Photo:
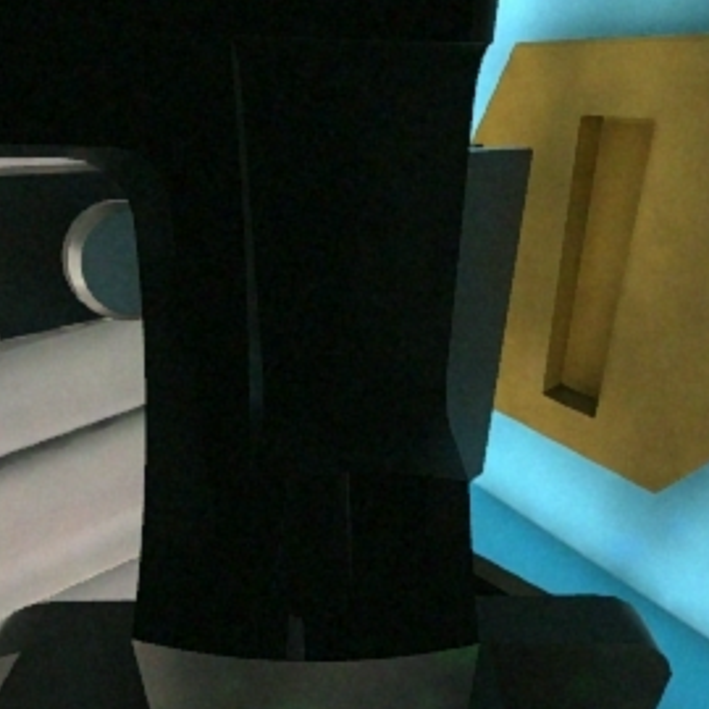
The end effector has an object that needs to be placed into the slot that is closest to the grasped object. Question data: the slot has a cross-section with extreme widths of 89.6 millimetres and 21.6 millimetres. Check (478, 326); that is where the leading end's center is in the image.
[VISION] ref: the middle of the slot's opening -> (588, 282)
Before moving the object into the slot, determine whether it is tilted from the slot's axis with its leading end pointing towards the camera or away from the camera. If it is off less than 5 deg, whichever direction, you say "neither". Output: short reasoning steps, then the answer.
If it were straight, the object would be seen about 47° from end-on
It's seen about 36° from end-on
Its tail end leans 47 - 36 = 11° towards the camera, so its leading end points away from the camera
So: Away

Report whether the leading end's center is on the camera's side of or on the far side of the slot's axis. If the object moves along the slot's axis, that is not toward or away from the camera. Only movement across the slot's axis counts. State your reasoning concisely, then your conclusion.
Leading end at (478, 326), slot at (588, 282)
Gap along the axis ≈ 49.6 mm
Pushed straight in, it lands at (592, 277)
Its miss has a component of 5.8 px towards the camera
Scale that way ≈ 2.94 px/mm
Offset = 5.8 / 2.94 = 2.0 mm
So: Camera's side

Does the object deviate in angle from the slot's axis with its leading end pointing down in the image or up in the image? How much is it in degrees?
Down, 1 deg
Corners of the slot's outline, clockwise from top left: (580, 114), (656, 118), (594, 419), (541, 394)
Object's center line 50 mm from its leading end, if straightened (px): (316, 396)
